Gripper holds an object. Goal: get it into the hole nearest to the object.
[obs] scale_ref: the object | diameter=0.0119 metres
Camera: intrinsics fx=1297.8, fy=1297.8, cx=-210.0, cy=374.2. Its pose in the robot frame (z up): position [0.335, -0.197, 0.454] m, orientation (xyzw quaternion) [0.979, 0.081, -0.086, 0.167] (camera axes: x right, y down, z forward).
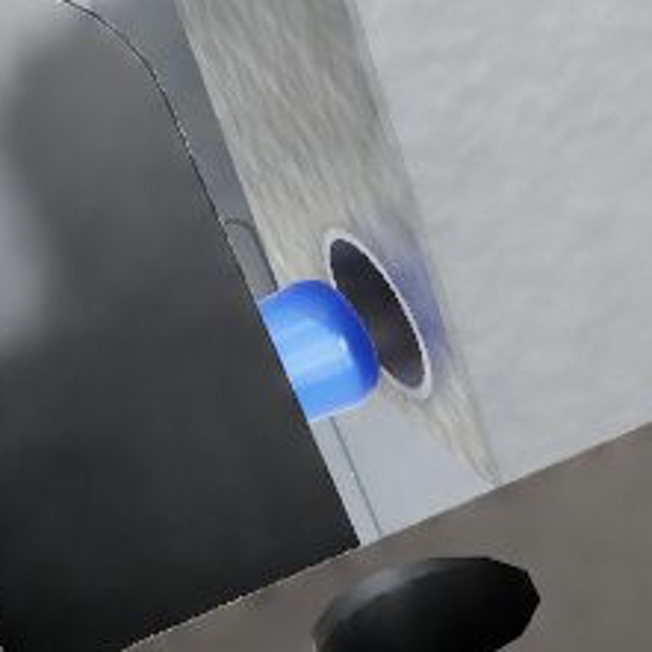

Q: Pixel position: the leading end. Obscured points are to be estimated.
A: (351, 331)

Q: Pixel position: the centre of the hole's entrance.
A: (375, 313)

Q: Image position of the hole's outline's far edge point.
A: (353, 324)

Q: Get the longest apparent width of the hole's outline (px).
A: 170 px

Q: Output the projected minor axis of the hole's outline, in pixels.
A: 52 px

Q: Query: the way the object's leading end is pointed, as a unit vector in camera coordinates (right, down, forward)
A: [0.89, -0.44, -0.13]

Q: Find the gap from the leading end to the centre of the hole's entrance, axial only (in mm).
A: 1.5 mm

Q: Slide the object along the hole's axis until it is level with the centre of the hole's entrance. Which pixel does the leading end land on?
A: (367, 323)

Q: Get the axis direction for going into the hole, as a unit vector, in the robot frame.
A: [0.80, 0.57, -0.21]

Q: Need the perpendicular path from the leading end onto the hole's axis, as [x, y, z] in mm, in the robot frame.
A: [-0.4, 1.6, 2.7]

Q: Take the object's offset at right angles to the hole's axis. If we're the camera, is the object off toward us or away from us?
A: away from us

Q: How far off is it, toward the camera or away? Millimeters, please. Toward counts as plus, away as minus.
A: -3.2 mm

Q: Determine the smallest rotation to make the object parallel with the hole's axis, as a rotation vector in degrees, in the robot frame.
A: [-1, 1, 0]

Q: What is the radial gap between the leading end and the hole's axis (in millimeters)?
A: 3.2 mm
